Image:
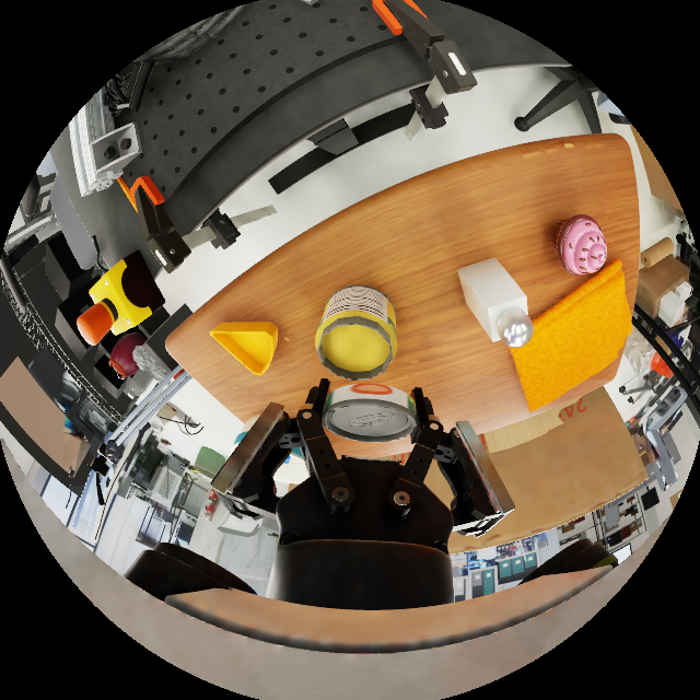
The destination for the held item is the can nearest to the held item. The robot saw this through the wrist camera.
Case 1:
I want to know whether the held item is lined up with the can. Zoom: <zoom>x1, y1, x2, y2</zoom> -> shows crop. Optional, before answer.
<zoom>260, 280, 450, 470</zoom>
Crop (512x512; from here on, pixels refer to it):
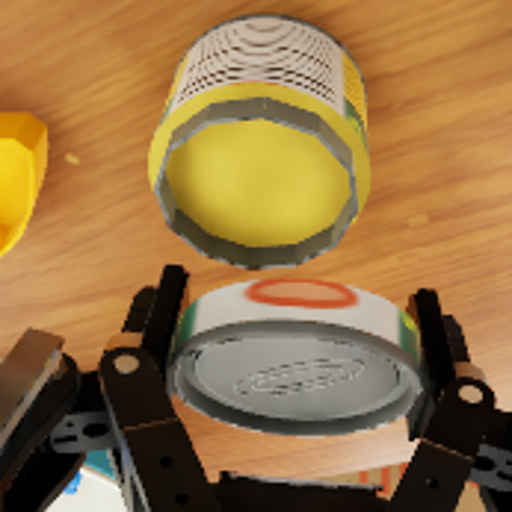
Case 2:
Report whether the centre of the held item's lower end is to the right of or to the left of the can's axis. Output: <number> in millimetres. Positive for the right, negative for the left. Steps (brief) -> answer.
Leading end at (298, 344), can at (255, 200)
Gap along the axis ≈ 31.6 mm
Pushed straight on, it lands at (303, 258)
Its miss has a component of 53.0 px to the right
Scale that way ≈ 3.57 px/mm
Offset = 53.0 / 3.57 = 14.8 mm
Answer: 14.8
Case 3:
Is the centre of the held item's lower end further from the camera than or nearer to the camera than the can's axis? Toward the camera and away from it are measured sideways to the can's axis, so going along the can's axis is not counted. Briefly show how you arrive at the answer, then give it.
Leading end at (298, 344), can at (255, 200)
Gap along the axis ≈ 31.6 mm
Pushed straight on, it lands at (303, 258)
Its miss has a component of 53.9 px further from the camera
Scale that way ≈ 2.58 px/mm
Offset = 53.9 / 2.58 = 20.9 mm
Answer: further
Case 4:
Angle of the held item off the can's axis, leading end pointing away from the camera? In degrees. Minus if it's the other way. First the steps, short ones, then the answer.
If it were straight, the held item would be seen about 53° from end-on
It's seen about 62° from end-on
Its rear end leans 62 - 53 = 9° further from the camera, so its leading end points nearer to the camera
Answer: -9
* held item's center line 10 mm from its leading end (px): (295, 379)
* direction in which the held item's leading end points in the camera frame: [0.11, -0.75, 0.65]
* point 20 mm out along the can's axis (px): (248, 252)
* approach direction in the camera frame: [0.10, -0.64, 0.76]
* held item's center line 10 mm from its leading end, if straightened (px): (296, 376)
